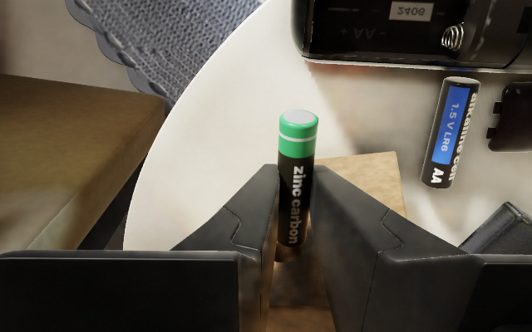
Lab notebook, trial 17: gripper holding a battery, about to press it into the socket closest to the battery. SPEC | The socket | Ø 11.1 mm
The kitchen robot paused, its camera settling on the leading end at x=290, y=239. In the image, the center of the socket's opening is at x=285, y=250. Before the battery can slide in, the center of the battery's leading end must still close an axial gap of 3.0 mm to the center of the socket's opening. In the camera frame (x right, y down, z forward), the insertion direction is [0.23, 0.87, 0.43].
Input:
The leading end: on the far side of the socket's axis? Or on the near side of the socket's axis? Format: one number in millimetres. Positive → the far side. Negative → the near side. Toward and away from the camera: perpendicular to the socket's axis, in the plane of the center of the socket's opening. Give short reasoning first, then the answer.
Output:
Leading end at x=290, y=239, socket at x=285, y=250
Gap along the axis ≈ 3.0 mm
Pushed straight in, it lands at x=291, y=246
Its miss has a component of 2.6 px to the far side
Scale that way ≈ 1.96 px/mm
Offset = 2.6 / 1.96 = 1.3 mm
Final answer: 1.3
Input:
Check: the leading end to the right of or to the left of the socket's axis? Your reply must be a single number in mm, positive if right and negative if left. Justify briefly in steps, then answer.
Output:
Leading end at x=290, y=239, socket at x=285, y=250
Gap along the axis ≈ 3.0 mm
Pushed straight in, it lands at x=291, y=246
Its miss has a component of 7.5 px right
Scale that way ≈ 3.03 px/mm
Offset = 7.5 / 3.03 = 2.5 mm
Final answer: 2.5
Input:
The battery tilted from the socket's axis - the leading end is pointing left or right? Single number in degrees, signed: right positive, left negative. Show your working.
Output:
Leading end at x=290, y=239
30 mm back along its center line: x=295, y=162
If it were straight, that would be at x=269, y=158
The difference has a component of 23.9 px right
At about 3.48 px/mm, that's 23.9 / 3.48 = 6.9 mm
Its back end leans asin(6.9 / 30) = 13° that way, so its leading end points left
Final answer: -13
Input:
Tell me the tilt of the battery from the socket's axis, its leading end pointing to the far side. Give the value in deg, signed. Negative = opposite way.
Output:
9
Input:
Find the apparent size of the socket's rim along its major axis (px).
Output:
34
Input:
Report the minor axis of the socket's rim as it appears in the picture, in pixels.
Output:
22
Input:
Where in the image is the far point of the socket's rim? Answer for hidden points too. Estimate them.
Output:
x=282, y=240
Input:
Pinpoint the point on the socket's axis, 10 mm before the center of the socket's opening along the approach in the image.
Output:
x=278, y=226
